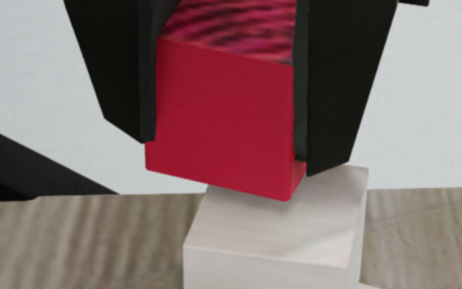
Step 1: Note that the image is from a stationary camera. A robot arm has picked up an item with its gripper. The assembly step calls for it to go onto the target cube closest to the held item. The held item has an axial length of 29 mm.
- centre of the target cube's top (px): (281, 202)
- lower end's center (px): (244, 142)
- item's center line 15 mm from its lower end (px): (245, 78)
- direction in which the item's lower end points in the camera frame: [-0.11, 0.87, 0.49]
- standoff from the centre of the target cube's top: 4.7 mm
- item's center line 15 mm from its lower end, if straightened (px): (245, 78)
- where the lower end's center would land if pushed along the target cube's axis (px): (244, 162)

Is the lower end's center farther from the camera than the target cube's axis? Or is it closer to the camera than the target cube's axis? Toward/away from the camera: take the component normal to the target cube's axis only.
farther

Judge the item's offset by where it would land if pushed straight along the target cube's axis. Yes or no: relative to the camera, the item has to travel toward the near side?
Yes

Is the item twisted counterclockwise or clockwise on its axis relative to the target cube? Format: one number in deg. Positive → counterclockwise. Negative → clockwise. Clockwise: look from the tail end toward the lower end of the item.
-8.4

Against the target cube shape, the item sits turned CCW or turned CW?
CW

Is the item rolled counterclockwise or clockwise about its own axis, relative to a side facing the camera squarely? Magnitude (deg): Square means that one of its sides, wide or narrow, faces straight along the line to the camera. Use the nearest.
21.0° clockwise

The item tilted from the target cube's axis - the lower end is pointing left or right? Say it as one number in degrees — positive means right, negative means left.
-0.3
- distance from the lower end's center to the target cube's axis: 14.6 mm
